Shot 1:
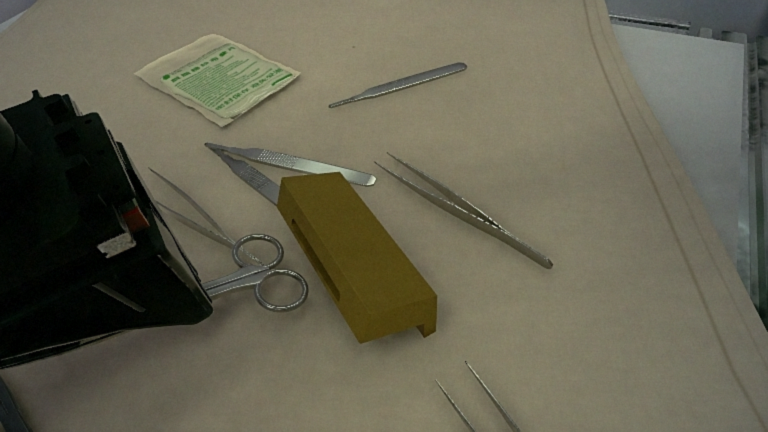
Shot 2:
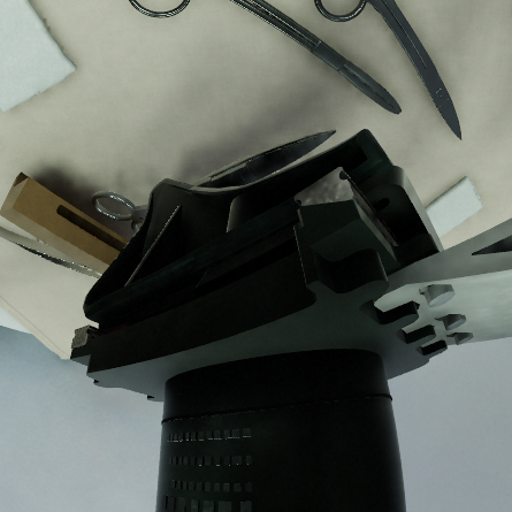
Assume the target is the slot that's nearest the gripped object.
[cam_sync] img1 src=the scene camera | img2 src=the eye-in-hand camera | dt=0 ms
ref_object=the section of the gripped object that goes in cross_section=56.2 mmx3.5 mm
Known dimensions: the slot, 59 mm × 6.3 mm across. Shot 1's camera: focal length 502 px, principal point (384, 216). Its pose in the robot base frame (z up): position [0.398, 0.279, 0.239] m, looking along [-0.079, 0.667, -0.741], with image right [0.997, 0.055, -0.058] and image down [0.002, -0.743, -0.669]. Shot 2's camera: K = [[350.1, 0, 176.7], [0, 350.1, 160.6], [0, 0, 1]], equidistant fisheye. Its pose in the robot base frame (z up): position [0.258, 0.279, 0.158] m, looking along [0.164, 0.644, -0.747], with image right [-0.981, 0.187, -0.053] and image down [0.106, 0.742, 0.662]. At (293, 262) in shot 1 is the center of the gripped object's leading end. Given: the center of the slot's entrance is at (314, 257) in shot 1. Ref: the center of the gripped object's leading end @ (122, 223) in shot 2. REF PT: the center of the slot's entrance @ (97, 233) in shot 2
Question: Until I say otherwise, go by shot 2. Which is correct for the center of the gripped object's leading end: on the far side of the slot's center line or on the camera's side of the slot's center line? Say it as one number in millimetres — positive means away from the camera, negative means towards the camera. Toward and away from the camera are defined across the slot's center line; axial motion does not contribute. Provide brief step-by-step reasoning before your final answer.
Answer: Shot 2: leading end at (122, 223), slot at (97, 233)
Shot 1: leading end at (293, 262), slot at (314, 257)
Let g be the gap along the axis, d the offset away from shot 2's camera, and s the offset downward in shot 2
s ≈ -3.7 mm
In shot 2 it looks 15.3 mm out along the axis: 0.47 g + 0.88 d + 0.02 s = 15.3
In shot 1 it looks 11.3 mm out along the axis: 0.91 g + 0.4 d - 0.09 s = 11.3
Solving: g = 5.7 mm, d = 14.4 mm
Answer: 14.4
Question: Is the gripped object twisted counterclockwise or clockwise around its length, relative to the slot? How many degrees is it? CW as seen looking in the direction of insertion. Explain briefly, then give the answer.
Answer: Across its leading end, its midline runs from (94, 207) to (147, 238)
Matched to the slot, that would run from (94, 207) to (147, 238)
So it's rolled about 0°
Answer: 0 degrees
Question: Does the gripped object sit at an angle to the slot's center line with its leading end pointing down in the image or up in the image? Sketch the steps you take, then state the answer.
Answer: Leading end at (122, 223)
50 mm back along its center line: (174, 202)
If it were straight, that would be at (175, 215)
The difference has a component of 13.3 px up in the image
At about 1.99 px/mm, that's 13.3 / 1.99 = 6.7 mm
Its tail end leans asin(6.7 / 50) = 8° that way, so its leading end points down in the image
Answer: down
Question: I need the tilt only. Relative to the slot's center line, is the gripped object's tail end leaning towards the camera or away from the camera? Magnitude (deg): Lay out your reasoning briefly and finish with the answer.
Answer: If it were straight, the gripped object would be seen about 32° from end-on
It's seen about 34° from end-on
Its tail end leans 34 - 32 = 2° away from the camera, so its leading end points towards the camera
Answer: away, 2 degrees
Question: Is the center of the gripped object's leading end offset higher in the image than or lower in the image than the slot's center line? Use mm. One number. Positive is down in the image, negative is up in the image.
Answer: -3.7
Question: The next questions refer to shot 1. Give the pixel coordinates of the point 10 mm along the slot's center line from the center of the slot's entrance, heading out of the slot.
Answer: (296, 260)
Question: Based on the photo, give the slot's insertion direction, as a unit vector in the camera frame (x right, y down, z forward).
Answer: [0.83, -0.14, 0.55]
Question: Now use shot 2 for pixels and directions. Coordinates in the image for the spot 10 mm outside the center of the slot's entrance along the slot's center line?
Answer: (106, 232)
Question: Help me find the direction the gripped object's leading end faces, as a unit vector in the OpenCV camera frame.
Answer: [-0.64, 0.35, 0.68]
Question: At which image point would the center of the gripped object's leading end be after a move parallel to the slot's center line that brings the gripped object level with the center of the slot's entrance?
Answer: (117, 224)
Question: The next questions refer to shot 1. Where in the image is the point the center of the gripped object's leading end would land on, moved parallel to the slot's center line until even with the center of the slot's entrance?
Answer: (303, 260)
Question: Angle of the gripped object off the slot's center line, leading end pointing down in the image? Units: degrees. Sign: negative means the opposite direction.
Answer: -7
